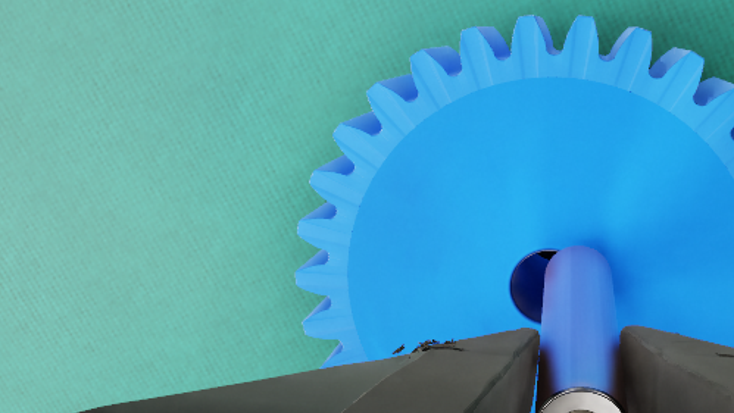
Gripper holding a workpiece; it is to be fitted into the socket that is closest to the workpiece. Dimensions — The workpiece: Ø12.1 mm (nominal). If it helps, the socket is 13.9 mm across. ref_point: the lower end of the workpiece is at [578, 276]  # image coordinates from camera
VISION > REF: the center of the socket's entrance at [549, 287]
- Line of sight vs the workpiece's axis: 21°
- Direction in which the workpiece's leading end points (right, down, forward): [0.09, -0.37, 0.93]
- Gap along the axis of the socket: 0.002 m
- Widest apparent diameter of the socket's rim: 75 px
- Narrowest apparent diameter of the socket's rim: 71 px
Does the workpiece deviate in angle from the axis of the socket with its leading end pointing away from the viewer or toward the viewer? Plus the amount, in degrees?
Toward, 6°
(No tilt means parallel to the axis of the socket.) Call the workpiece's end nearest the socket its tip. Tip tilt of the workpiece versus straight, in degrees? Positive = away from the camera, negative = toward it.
-6°
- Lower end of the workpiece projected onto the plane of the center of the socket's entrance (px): [578, 273]
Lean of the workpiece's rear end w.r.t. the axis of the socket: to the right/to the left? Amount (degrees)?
Right, 1°
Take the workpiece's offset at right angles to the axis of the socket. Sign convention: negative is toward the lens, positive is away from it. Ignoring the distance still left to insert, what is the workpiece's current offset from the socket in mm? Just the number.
-3
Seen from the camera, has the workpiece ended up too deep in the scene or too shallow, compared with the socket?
Too shallow
